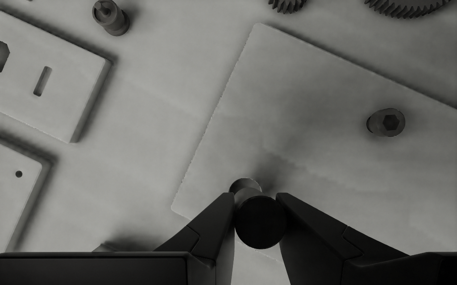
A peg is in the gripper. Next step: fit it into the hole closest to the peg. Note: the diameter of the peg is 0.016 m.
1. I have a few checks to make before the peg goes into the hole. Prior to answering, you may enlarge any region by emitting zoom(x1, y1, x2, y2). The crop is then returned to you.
zoom(180, 165, 300, 285)
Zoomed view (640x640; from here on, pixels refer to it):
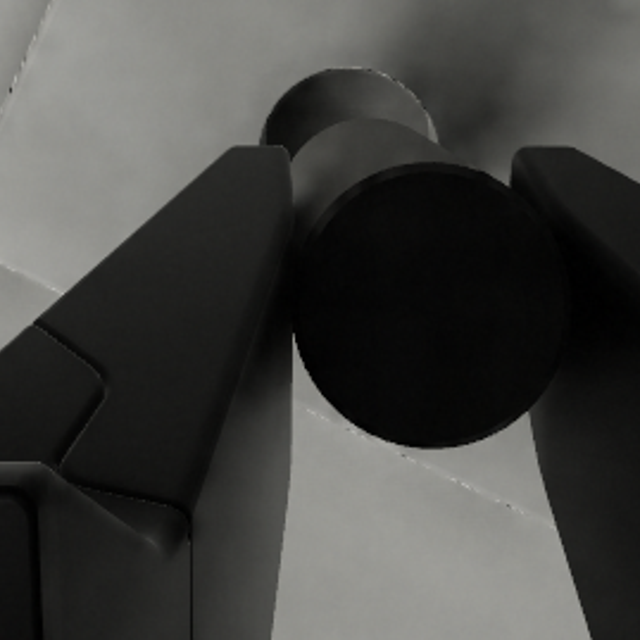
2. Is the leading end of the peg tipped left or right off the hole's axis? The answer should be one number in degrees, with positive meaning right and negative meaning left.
-3
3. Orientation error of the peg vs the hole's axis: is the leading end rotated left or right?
Left
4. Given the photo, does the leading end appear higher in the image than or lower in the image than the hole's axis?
Lower
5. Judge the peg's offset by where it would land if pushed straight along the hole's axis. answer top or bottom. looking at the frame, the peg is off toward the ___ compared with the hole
bottom
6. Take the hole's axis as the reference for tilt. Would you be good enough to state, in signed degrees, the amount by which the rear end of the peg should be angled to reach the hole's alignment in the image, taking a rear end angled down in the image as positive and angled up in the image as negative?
+6°
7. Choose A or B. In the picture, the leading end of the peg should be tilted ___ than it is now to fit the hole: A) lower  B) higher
B
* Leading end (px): (368, 209)
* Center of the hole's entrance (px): (348, 157)
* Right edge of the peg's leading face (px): (459, 210)
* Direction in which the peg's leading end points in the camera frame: [0.00, 0.10, 1.00]
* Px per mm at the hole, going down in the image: 10.6
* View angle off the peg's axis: 7 degrees
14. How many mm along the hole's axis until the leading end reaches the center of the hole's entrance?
Can't tell exactly from nearly end-on: about 0 to 16 mm. A side view would settle it.
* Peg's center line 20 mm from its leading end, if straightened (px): (375, 268)
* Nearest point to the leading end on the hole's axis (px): (350, 178)
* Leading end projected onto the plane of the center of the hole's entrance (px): (365, 185)
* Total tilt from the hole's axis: 7 degrees
